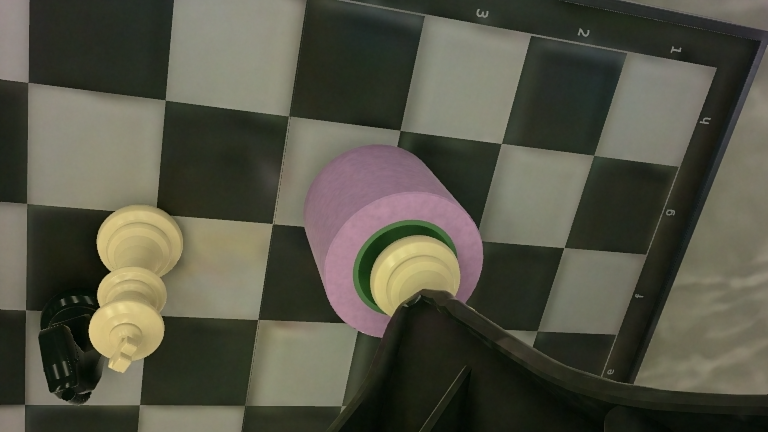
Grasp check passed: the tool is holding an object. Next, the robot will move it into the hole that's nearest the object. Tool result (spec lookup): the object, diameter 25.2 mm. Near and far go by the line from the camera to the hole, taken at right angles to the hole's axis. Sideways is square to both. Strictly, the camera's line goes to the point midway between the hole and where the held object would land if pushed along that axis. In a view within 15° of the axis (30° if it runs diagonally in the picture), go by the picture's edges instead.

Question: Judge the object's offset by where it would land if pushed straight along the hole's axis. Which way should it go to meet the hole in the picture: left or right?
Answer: Left
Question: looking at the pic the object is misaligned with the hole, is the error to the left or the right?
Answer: to the right
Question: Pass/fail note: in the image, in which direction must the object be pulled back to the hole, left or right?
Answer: Left
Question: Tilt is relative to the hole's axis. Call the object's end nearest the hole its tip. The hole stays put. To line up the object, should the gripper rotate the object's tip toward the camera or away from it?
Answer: Rotate the tip 3.2° toward the camera.
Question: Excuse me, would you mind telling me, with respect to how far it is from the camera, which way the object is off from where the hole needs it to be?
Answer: Too far from the camera
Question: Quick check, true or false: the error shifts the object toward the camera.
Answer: False
